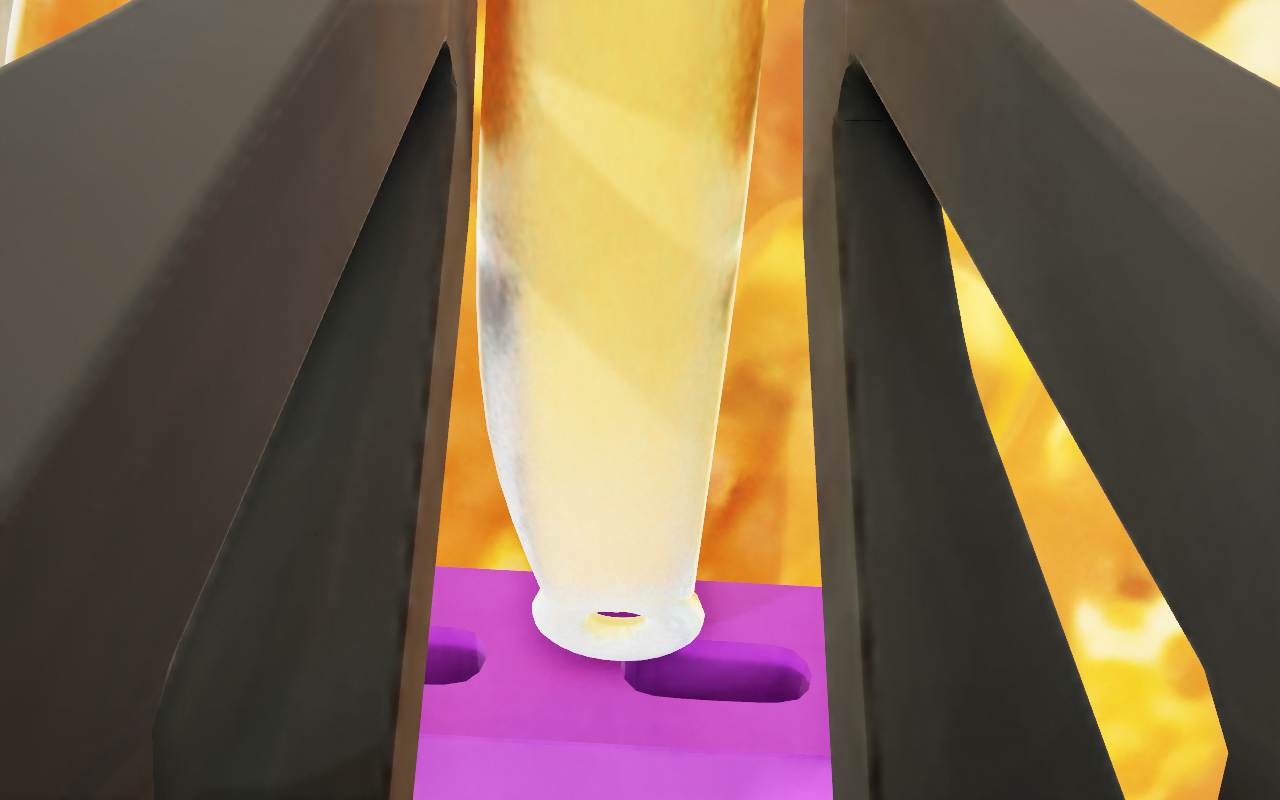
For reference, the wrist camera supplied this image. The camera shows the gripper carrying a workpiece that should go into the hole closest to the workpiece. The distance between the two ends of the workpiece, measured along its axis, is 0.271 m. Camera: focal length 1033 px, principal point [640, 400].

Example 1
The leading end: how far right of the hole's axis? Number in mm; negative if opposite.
-13.7
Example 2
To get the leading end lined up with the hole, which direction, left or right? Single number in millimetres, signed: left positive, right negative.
-13.7
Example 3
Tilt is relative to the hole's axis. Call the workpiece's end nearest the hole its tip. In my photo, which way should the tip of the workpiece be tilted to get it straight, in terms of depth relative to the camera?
Toward the camera
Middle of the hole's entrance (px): [716, 669]
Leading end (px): [617, 651]
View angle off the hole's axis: 37°
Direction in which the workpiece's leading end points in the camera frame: [-0.02, 0.63, 0.77]
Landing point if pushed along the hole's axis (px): [616, 665]
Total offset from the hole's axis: 13.8 mm
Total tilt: 12°
